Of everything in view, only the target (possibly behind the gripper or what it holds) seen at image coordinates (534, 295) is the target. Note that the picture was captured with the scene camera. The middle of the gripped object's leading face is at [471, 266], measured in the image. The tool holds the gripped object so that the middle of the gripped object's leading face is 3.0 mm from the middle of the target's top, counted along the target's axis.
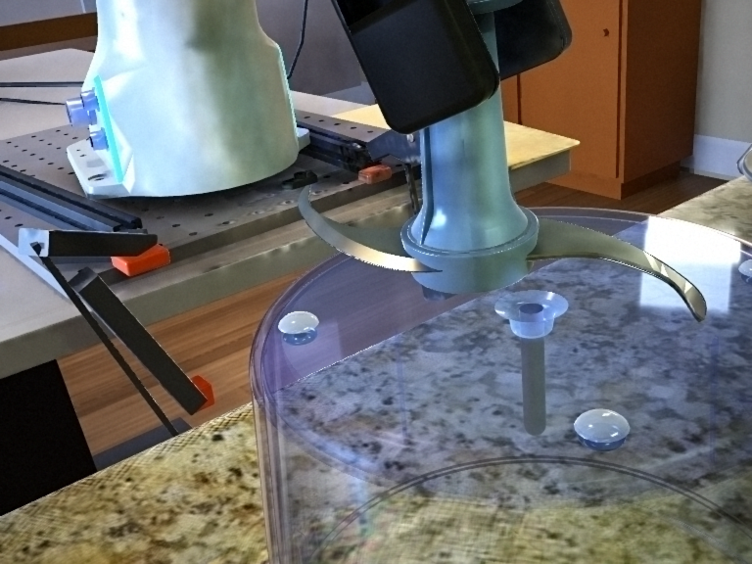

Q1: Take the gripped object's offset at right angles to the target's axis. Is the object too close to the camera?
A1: No.

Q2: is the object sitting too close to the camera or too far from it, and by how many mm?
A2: too far from the camera, 9 mm

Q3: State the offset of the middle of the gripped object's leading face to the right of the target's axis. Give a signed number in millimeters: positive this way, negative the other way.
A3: -13

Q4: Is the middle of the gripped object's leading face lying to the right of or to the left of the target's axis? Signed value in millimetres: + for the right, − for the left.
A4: -13

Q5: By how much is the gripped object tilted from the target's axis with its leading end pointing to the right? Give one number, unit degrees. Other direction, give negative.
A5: 1
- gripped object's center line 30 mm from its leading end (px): [462, 131]
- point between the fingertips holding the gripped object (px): [489, 88]
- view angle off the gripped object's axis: 63°
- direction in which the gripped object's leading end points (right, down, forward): [0.11, 0.88, 0.45]
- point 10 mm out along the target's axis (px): [533, 250]
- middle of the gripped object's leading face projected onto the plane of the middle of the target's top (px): [472, 278]
